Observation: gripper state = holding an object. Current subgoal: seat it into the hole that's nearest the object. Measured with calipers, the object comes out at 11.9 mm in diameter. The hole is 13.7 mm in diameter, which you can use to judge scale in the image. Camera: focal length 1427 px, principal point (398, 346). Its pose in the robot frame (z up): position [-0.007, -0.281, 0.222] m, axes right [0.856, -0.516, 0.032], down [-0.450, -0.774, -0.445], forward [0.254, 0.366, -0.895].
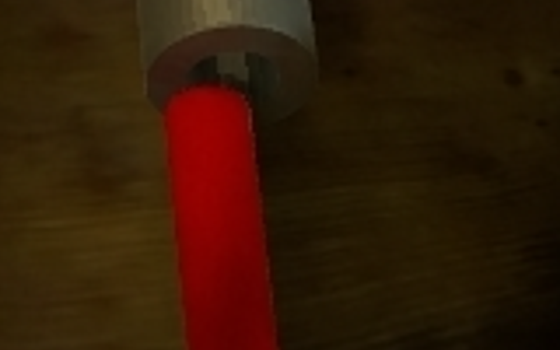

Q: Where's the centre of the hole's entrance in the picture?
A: (232, 81)
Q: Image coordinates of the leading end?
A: (205, 96)
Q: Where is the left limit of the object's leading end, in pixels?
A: (165, 100)
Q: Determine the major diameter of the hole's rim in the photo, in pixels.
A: 97 px
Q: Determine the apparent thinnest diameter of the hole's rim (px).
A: 59 px
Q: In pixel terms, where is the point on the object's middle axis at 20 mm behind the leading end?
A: (219, 228)
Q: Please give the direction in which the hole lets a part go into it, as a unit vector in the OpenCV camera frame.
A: [-0.15, -0.89, 0.44]
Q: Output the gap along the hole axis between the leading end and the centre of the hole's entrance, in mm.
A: 2.4 mm
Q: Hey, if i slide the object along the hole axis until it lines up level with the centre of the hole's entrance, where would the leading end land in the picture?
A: (203, 83)
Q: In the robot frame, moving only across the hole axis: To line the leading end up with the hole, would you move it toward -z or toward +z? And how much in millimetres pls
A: -z, 0.4 mm
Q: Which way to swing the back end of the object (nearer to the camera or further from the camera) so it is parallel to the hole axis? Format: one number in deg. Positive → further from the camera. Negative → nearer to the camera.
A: -10
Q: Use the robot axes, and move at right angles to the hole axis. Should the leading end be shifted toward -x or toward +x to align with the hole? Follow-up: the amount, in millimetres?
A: +x, 3.8 mm
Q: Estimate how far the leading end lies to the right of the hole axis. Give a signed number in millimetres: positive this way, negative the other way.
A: -4.1
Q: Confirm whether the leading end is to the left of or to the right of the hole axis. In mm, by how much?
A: Left, 4.1 mm
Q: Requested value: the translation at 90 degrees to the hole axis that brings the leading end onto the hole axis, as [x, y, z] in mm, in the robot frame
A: [3.8, -1.6, -0.4]
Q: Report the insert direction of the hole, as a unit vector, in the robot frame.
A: [0.38, 0.92, 0.00]
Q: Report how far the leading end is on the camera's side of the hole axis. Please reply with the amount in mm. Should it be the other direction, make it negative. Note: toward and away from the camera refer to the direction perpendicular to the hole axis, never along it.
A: 0.3
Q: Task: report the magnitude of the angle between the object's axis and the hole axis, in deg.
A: 10 degrees
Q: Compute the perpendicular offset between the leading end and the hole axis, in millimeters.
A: 4.1 mm
